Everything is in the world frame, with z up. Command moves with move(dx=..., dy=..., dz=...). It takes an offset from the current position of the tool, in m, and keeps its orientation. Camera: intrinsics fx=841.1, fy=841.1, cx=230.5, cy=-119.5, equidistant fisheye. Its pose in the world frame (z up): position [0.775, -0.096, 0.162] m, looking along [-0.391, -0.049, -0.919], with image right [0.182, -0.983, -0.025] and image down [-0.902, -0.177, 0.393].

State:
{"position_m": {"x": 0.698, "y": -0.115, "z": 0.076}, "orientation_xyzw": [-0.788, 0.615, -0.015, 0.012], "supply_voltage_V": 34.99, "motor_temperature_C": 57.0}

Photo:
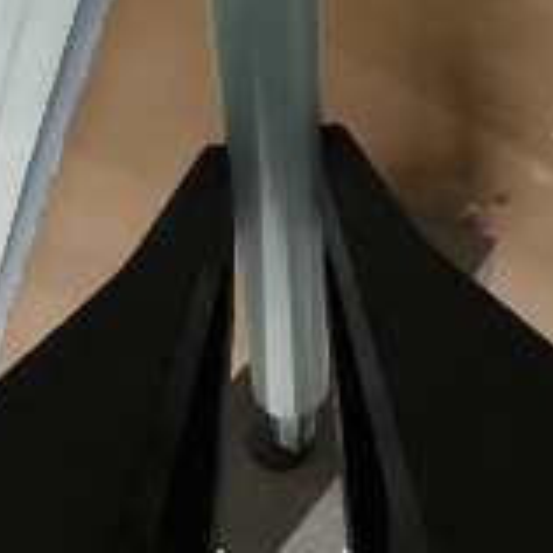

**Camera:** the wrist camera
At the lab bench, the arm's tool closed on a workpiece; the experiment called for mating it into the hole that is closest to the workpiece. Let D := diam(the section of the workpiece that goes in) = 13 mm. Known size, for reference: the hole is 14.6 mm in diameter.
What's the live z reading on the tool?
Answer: 0.076 m
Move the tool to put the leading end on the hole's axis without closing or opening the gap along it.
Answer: move(dx=-0.001, dy=0.002, dz=-0.005)
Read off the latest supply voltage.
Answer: 34.99 V
